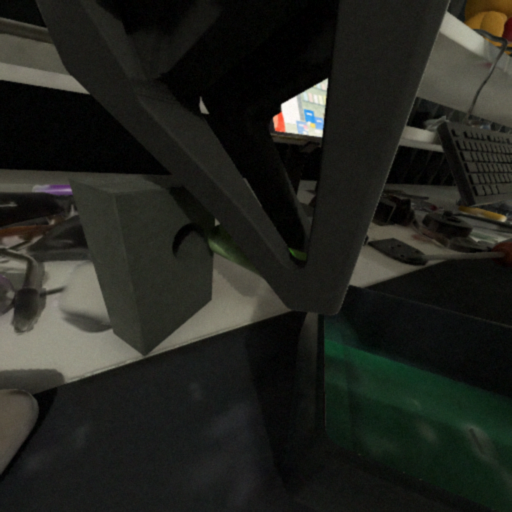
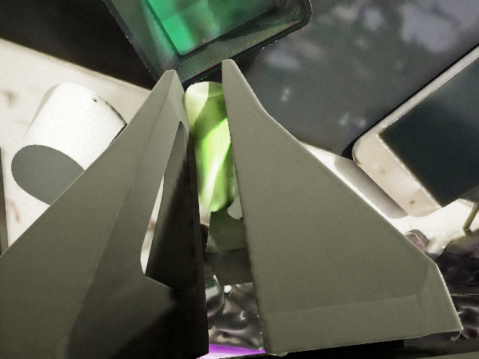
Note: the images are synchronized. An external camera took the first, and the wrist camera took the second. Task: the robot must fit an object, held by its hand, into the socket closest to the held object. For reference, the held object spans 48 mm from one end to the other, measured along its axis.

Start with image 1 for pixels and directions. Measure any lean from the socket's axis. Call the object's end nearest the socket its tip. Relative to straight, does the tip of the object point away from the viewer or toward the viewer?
away
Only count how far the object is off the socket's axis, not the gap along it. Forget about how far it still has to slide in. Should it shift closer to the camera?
Yes
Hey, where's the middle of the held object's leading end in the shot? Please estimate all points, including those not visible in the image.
(218, 236)
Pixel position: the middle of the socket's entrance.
(189, 242)
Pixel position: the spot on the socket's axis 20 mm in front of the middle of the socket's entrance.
(231, 259)
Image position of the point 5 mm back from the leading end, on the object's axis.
(225, 239)
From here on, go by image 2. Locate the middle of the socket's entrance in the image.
(248, 206)
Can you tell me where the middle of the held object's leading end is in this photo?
(216, 203)
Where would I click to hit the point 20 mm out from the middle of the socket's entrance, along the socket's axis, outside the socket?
(235, 166)
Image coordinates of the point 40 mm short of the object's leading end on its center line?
(209, 112)
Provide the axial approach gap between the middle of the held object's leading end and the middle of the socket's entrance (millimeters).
5.1 mm
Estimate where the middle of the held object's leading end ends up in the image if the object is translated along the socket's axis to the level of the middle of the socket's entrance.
(220, 212)
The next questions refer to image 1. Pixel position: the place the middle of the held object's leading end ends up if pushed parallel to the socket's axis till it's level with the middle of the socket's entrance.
(208, 232)
